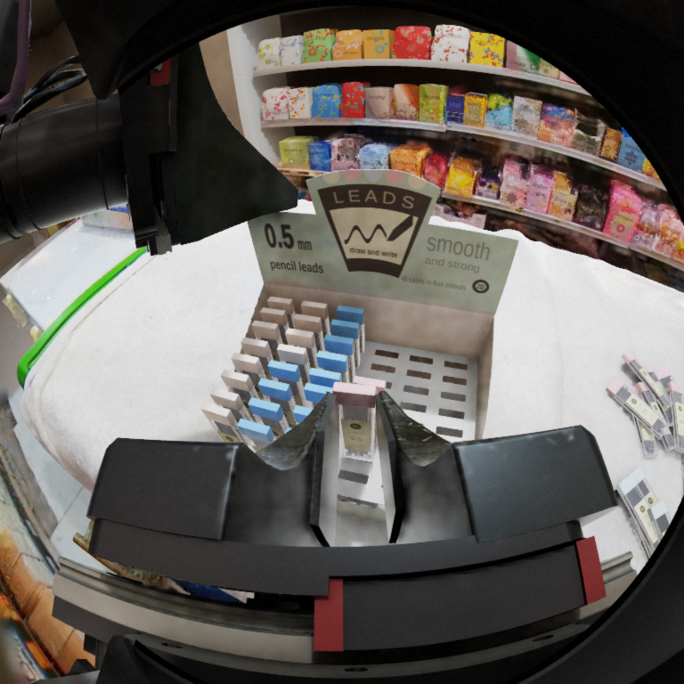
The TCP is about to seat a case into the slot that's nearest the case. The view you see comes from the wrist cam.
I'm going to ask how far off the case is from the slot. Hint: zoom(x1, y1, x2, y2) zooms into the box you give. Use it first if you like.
zoom(300, 370, 400, 470)
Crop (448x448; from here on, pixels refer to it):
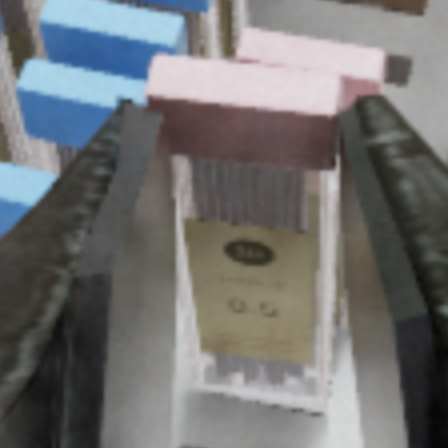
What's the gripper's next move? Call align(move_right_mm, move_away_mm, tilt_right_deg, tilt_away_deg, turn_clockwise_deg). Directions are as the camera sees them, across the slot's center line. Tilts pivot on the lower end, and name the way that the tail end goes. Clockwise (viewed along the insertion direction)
align(0.5, 0.1, 0, 2, 5)
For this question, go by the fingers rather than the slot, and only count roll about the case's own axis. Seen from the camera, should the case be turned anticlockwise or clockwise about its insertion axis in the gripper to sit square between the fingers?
Anticlockwise
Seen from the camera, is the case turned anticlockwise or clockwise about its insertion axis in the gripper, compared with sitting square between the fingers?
Clockwise
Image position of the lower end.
[262, 382]
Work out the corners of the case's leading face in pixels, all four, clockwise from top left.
[199, 355], [331, 372], [326, 409], [191, 392]
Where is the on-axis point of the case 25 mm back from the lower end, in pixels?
[257, 304]
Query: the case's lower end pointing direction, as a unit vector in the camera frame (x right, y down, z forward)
[0.06, 0.66, 0.75]
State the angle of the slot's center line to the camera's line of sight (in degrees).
24
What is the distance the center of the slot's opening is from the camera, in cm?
21.0 cm
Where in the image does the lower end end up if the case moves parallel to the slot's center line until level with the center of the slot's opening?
[262, 385]
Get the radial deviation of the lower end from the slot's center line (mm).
0.5
